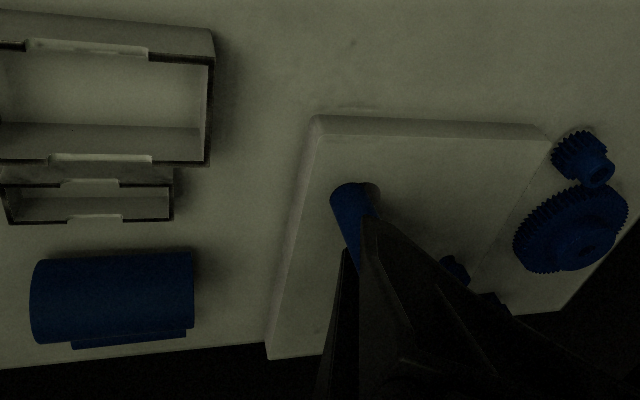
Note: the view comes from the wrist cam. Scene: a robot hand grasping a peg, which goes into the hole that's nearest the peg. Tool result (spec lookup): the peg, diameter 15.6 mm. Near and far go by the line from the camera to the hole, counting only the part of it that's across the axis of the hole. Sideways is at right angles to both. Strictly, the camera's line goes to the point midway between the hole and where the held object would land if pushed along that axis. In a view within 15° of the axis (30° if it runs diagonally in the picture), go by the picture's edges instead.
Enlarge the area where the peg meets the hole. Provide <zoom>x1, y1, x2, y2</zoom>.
<zoom>310, 120, 430, 240</zoom>
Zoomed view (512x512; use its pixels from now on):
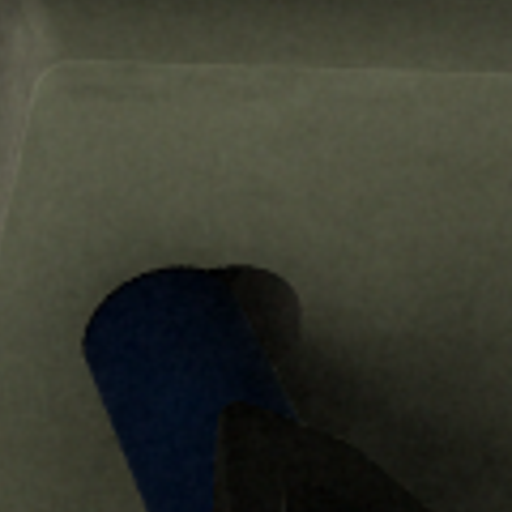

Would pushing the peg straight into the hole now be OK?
Not yet. Shift the peg 5 mm right and 5 mm away from the camera. Then guide it straight in.

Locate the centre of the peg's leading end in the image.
(160, 327)

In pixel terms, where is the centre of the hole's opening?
(216, 336)

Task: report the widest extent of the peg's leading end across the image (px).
164

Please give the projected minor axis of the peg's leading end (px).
116

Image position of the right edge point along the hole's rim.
(299, 300)

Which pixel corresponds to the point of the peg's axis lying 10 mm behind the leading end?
(192, 397)

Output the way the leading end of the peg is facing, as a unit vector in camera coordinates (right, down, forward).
[-0.25, -0.65, 0.72]

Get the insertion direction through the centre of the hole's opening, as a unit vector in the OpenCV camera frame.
[-0.24, -0.66, 0.71]

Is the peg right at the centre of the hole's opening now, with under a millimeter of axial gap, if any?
yes

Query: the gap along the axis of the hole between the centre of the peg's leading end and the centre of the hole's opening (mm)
0

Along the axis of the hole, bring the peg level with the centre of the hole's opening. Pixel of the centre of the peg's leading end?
(158, 323)

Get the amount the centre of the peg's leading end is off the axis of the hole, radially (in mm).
7
